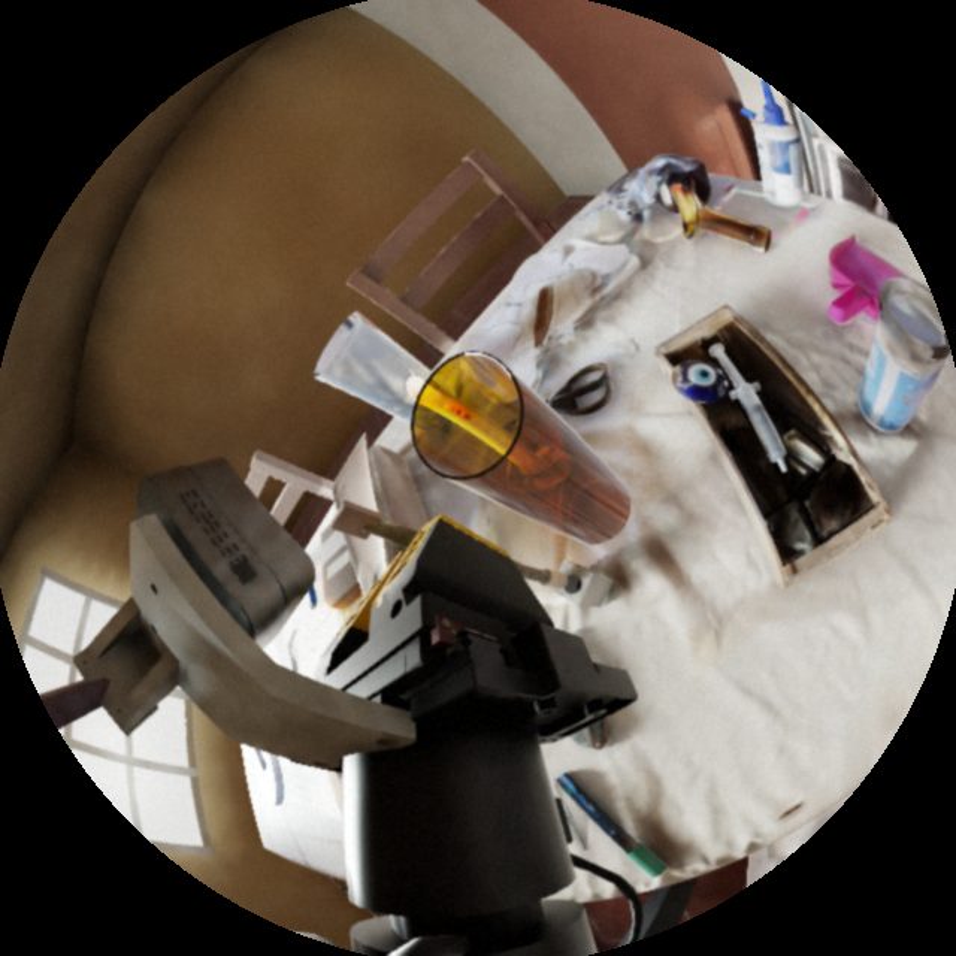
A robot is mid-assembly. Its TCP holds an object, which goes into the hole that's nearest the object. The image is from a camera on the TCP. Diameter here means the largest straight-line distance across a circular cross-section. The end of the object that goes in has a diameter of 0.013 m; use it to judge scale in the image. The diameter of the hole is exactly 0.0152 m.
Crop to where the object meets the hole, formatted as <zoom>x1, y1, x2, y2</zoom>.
<zoom>480, 500, 630, 650</zoom>
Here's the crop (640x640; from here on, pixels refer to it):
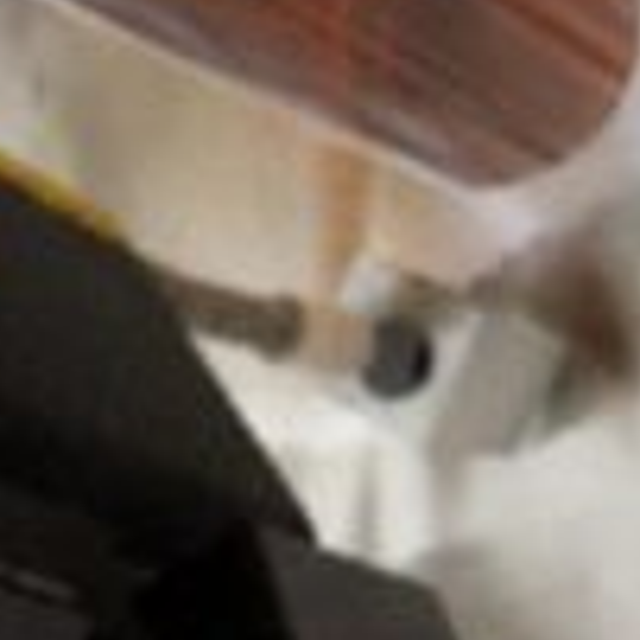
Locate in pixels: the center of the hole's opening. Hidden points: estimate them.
[394, 358]
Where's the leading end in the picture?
[352, 347]
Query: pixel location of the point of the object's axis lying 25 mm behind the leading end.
[278, 328]
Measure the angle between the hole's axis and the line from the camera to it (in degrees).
26.8
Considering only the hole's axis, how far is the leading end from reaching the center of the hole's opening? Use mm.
Hard to tell at this size: probably 0 to 22 mm. A closer look would help.
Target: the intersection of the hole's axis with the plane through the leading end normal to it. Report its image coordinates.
[393, 358]
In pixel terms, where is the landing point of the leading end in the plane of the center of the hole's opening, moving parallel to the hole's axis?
[354, 347]
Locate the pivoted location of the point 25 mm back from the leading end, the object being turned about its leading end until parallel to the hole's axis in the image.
[283, 330]
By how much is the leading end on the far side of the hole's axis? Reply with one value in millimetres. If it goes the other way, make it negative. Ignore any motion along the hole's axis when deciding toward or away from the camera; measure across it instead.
8.5
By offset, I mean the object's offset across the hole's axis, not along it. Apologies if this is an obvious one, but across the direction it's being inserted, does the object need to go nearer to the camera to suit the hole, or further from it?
nearer
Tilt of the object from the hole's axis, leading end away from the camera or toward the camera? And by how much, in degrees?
2.0° toward
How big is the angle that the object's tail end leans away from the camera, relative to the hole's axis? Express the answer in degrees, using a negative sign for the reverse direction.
2.0
